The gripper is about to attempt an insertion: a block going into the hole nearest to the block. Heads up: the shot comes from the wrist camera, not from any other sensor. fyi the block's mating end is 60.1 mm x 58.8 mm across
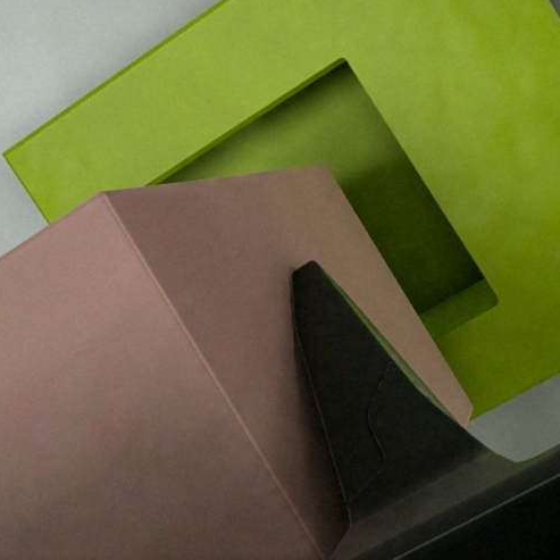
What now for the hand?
Swing the block's rear end 5.6° right and 5.6° down in the image, pivoting on its leading end. Shift the block 3.1 mm right and 20.1 mm up in the image. Then guide it straight in.
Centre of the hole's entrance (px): (298, 255)
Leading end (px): (279, 353)
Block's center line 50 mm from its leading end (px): (196, 415)
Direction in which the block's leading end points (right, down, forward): [0.27, -0.09, 0.96]
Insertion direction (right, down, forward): [0.17, -0.19, 0.97]
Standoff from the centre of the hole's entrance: 5.1 mm
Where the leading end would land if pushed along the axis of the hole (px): (284, 346)
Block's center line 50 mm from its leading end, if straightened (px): (225, 446)
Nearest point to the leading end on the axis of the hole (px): (294, 261)
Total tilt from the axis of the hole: 8.0°
